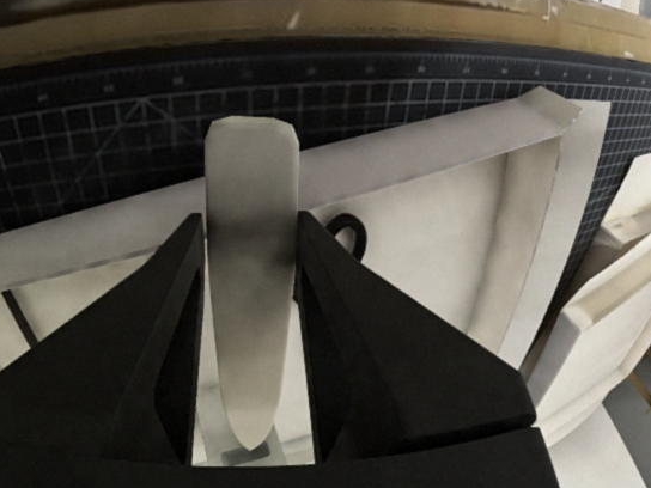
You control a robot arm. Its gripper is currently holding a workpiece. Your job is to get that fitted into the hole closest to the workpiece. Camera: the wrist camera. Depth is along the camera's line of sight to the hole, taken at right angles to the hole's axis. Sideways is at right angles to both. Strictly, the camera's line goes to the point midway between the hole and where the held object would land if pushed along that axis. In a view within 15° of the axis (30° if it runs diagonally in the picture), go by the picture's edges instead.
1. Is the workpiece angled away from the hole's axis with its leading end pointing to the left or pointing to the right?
left

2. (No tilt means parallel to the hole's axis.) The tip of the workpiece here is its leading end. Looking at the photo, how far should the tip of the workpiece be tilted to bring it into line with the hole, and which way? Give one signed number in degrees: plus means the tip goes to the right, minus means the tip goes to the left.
9.0°

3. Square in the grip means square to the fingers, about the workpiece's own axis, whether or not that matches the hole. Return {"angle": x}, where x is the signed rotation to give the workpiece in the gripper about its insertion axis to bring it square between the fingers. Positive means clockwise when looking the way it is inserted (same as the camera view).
{"angle": -7.4}

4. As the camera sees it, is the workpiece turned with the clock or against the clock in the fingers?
with

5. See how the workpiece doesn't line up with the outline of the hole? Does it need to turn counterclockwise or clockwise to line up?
counterclockwise

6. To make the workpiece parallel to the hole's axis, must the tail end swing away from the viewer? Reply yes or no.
yes
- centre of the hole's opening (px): (245, 454)
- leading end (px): (250, 447)
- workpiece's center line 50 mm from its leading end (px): (250, 407)
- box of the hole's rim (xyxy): [221, 441, 269, 467]
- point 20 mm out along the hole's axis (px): (238, 441)
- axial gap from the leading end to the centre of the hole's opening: 7.8 mm
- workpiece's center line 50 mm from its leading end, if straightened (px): (230, 406)
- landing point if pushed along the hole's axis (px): (252, 452)
